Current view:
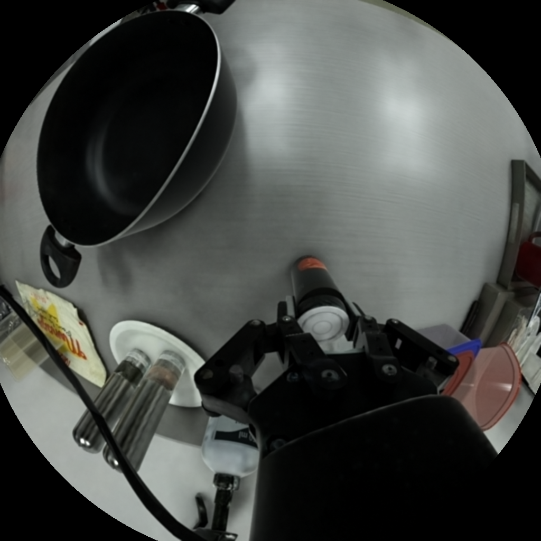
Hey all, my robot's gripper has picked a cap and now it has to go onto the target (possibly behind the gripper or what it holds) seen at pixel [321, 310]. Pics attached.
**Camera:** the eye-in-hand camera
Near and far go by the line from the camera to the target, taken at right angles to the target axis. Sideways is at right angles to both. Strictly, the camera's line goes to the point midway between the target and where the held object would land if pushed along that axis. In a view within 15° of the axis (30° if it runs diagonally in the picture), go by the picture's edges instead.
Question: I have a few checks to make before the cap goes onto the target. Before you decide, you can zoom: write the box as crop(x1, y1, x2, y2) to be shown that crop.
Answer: crop(260, 250, 370, 360)
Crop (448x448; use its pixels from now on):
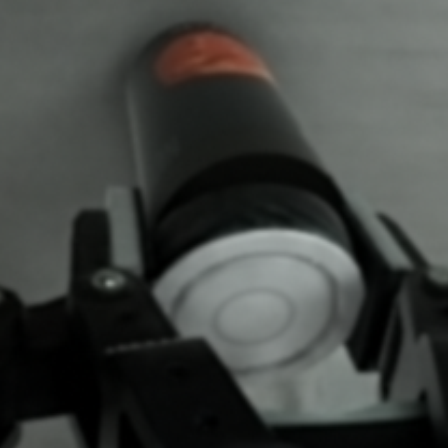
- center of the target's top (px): (253, 245)
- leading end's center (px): (243, 268)
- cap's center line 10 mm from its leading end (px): (251, 306)
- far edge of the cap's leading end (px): (266, 333)
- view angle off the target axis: 34°
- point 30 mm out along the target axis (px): (285, 341)
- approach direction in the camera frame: [0.04, -0.35, 0.94]
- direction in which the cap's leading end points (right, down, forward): [0.04, -0.51, 0.86]
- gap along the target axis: 7 mm
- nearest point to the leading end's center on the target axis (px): (259, 264)
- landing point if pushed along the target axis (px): (238, 249)

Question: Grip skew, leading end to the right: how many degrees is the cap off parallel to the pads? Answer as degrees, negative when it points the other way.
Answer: 0

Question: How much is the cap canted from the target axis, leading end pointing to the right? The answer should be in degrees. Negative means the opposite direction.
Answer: 4

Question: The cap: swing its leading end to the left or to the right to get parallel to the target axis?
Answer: left

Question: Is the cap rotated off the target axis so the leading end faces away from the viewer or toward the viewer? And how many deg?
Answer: 10° toward

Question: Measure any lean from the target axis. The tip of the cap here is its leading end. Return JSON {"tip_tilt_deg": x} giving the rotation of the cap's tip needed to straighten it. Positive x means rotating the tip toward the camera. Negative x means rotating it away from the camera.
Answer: {"tip_tilt_deg": -10}
